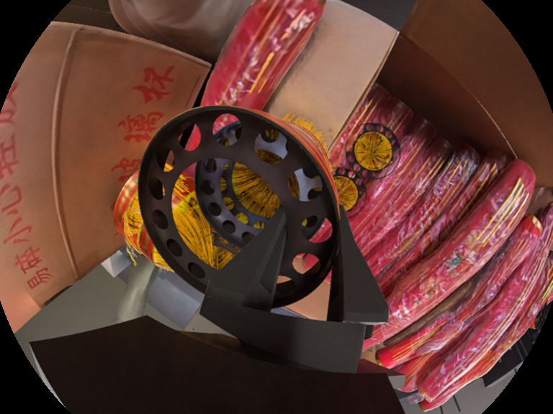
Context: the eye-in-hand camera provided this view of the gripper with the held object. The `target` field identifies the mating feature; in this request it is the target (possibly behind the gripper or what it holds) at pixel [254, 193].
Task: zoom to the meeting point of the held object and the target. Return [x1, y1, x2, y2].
[120, 0, 400, 280]
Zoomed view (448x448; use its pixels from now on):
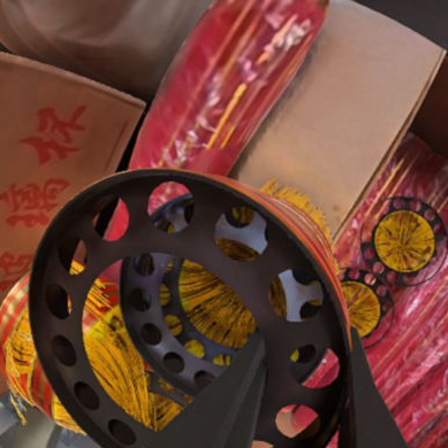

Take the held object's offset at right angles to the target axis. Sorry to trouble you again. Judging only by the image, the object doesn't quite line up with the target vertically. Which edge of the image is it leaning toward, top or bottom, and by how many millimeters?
Top, 5 mm

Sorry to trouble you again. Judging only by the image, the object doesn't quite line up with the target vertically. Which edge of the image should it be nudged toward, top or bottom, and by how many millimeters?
Bottom, 5 mm

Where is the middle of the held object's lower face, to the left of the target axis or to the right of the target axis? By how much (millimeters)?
5 mm right

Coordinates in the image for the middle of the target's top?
(215, 309)

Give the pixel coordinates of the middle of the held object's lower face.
(183, 339)

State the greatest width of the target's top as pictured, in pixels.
229

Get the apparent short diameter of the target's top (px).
206

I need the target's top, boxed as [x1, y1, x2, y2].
[118, 189, 335, 408]

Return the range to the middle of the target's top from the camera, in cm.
22.4 cm

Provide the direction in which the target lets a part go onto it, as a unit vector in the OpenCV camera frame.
[0.24, -0.37, 0.89]

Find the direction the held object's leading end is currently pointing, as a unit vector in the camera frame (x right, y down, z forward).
[0.24, -0.39, 0.89]

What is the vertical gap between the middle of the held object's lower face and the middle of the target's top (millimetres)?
62

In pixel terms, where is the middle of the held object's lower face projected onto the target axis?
(175, 347)

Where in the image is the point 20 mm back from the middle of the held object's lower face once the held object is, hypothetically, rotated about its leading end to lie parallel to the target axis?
(165, 356)

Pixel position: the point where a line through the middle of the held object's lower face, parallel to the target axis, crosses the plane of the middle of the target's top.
(221, 303)
